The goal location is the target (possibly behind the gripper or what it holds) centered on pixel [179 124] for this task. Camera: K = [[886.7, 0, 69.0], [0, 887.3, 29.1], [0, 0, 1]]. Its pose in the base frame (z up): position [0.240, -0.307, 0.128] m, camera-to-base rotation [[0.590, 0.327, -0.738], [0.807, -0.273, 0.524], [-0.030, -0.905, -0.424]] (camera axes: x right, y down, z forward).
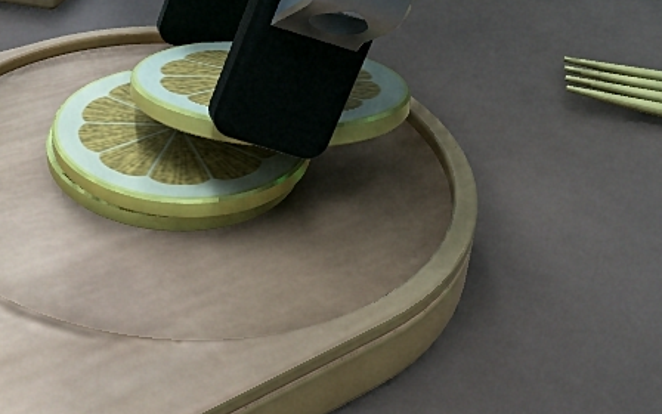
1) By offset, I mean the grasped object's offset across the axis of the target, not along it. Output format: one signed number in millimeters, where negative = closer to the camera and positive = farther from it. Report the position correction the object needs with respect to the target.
2.6
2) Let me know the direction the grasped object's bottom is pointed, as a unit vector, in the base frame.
[0.13, -0.12, -0.98]
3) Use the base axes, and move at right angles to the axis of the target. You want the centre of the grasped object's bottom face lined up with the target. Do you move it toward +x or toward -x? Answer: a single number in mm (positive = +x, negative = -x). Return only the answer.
-15.0
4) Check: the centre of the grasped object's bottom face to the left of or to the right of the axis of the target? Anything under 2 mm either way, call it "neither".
Right
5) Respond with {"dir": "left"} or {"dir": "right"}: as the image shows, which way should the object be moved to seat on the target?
{"dir": "left"}
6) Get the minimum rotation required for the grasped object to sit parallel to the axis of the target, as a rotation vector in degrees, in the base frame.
[7, 7, 0]
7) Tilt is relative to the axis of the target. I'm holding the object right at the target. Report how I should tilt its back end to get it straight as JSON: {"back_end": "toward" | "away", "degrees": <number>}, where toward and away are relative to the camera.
{"back_end": "toward", "degrees": 10}
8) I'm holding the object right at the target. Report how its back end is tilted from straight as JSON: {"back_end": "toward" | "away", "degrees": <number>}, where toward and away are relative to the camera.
{"back_end": "away", "degrees": 10}
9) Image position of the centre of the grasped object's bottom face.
(265, 95)
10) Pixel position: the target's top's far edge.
(187, 64)
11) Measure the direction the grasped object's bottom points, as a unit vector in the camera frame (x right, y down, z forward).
[0.01, 0.97, 0.26]
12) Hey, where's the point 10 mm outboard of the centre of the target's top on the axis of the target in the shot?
(180, 85)
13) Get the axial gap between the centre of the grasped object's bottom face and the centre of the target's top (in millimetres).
10.0
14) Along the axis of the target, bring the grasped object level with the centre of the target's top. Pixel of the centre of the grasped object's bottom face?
(262, 135)
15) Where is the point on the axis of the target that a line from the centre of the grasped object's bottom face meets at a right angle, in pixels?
(180, 85)
